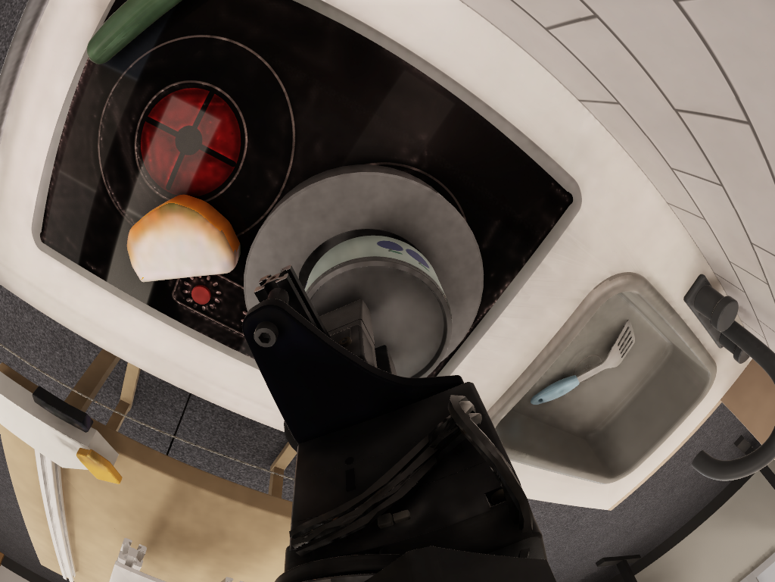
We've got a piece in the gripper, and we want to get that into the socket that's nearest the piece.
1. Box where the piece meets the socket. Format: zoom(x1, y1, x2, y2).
zoom(160, 180, 450, 470)
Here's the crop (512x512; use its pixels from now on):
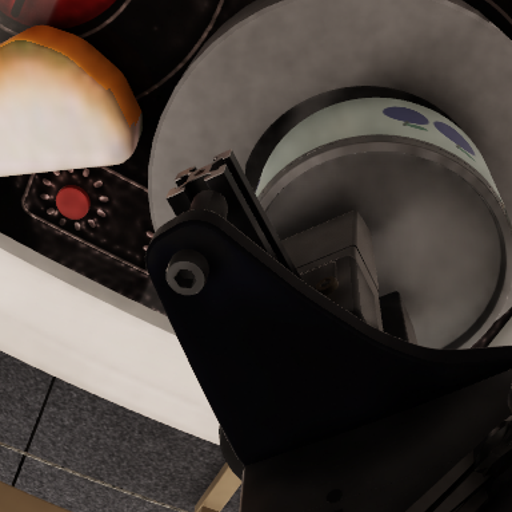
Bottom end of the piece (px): (375, 214)
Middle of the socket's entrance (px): (363, 205)
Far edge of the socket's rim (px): (379, 304)
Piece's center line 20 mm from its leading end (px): (377, 251)
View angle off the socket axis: 28 degrees
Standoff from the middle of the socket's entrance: 4.9 mm
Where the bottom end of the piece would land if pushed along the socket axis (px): (374, 205)

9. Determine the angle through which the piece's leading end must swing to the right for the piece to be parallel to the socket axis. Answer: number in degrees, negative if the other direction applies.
-3

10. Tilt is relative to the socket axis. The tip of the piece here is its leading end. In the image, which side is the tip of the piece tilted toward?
Right

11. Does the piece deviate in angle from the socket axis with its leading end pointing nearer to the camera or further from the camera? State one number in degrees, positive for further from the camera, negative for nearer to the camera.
+2

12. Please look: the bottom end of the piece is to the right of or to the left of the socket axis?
Right

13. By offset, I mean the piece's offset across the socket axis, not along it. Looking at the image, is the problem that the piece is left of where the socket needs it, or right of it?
It's right of it.

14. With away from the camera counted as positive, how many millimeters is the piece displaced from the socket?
0.7 mm
